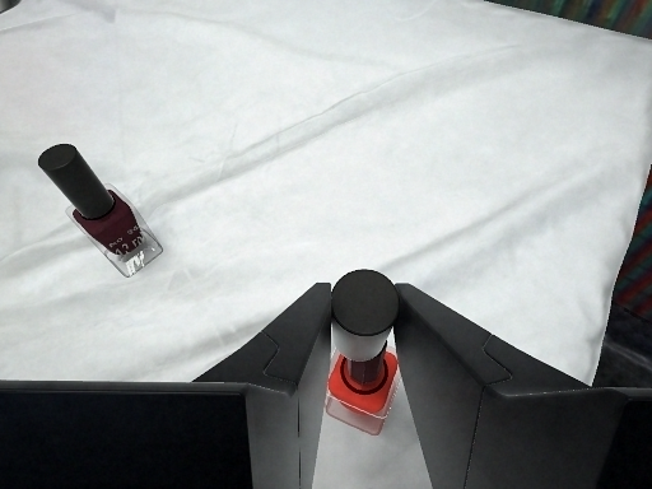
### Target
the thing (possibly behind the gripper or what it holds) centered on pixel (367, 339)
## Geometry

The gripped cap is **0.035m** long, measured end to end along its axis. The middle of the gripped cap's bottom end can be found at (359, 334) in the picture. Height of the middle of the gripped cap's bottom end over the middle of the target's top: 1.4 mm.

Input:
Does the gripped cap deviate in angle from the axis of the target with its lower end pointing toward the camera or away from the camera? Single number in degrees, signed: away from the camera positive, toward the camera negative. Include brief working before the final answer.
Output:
If it were straight, the gripped cap would be seen about 22° from end-on
It's seen about 13° from end-on
Its top leans 22 - 13 = 9° toward the camera, so its lower end points away from the camera
Final answer: 9
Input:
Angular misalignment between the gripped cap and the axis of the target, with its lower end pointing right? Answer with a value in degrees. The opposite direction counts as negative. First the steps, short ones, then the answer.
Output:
Lower end at (359, 334)
30 mm back along its center line: (364, 306)
If it were straight, that would be at (361, 290)
The difference has a component of 3.8 px right
At about 3.98 px/mm, that's 3.8 / 3.98 = 1.0 mm
Its top leans asin(1.0 / 30) = 2° that way, so its lower end points left
Final answer: -2
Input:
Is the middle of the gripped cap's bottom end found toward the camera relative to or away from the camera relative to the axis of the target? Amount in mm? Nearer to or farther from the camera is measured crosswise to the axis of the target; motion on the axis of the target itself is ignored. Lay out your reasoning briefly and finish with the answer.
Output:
Lower end at (359, 334), target at (367, 339)
Gap along the axis ≈ 1.4 mm
Pushed straight on, it lands at (358, 335)
Its miss has a component of 2.8 px away from the camera
Scale that way ≈ 2.99 px/mm
Offset = 2.8 / 2.99 = 0.9 mm
Final answer: Away, 0.9 mm
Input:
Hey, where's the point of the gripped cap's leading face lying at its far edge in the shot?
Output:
(361, 308)
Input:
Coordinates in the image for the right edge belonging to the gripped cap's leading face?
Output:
(385, 337)
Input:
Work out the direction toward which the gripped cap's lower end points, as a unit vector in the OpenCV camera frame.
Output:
[0.03, 0.43, 0.90]
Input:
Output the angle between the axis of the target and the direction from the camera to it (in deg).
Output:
21°
